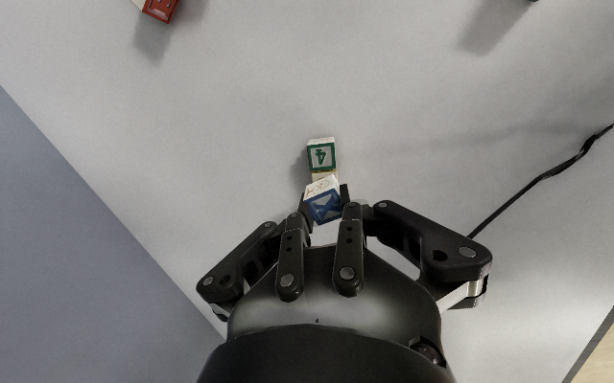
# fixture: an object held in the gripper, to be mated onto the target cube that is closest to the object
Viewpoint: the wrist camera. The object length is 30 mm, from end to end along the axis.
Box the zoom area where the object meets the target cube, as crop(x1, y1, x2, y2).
crop(270, 150, 370, 250)
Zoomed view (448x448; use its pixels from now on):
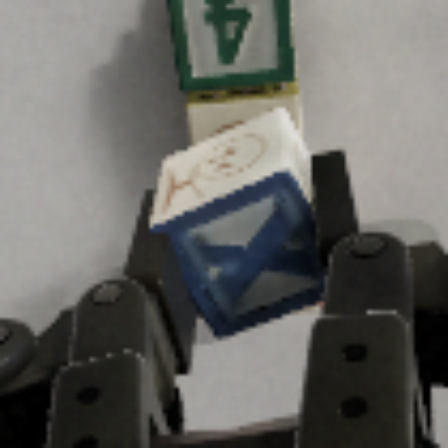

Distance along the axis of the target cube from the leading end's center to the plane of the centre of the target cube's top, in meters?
Can't tell exactly at this size: probably 0.0290 to 0.0500 m. A closer look would settle it.

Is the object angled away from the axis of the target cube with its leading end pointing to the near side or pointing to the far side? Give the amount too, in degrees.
Near side, 1 degree
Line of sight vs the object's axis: 27 degrees
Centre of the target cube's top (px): (244, 127)
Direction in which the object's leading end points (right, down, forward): [0.10, -0.46, 0.88]

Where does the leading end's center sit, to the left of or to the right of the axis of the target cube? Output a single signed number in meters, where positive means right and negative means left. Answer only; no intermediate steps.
+0.0024

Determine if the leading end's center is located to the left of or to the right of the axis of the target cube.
Right
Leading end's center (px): (250, 186)

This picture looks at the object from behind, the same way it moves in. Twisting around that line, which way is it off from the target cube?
Counterclockwise.

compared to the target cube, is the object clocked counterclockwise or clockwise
counterclockwise

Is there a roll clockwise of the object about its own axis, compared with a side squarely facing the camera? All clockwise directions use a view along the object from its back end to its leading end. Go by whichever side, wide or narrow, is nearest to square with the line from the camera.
No

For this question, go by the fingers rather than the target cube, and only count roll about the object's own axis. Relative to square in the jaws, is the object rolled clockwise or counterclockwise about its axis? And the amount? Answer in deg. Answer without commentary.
Counterclockwise, 13 degrees
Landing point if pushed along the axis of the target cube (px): (253, 128)
